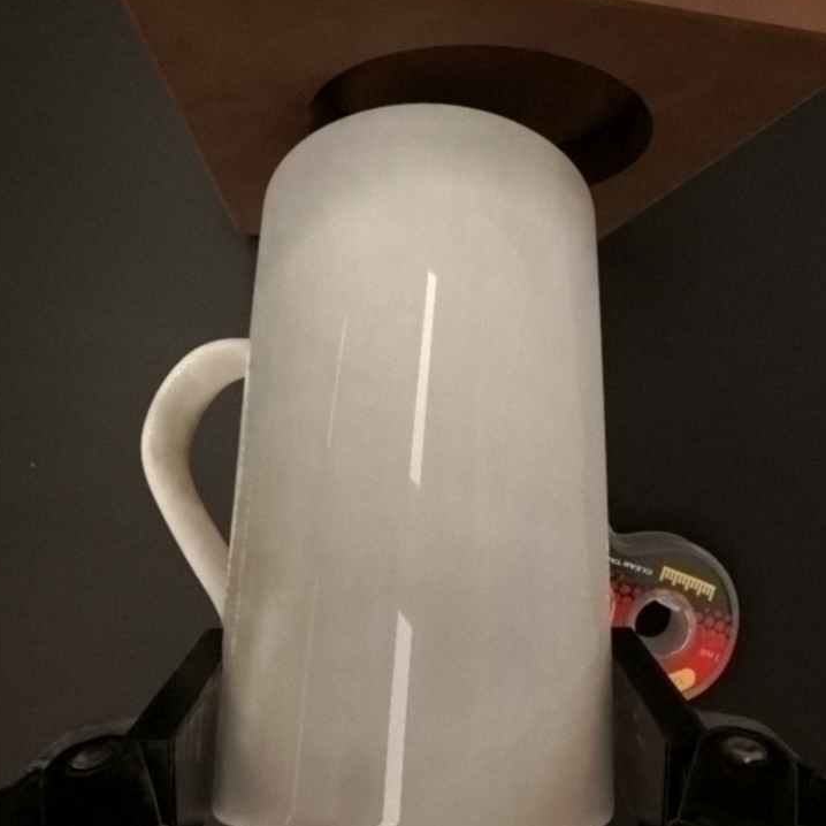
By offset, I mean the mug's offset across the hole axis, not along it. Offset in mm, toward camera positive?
-5.4 mm
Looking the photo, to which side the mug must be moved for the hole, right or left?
Right
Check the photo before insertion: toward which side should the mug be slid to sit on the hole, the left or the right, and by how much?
The right, 11.2 mm
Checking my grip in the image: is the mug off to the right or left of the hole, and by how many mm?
Left, 11.2 mm
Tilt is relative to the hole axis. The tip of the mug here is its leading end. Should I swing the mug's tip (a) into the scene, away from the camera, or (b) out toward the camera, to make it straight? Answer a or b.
b
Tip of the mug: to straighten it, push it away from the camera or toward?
Toward
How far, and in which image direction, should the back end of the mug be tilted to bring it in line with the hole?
2° to the left
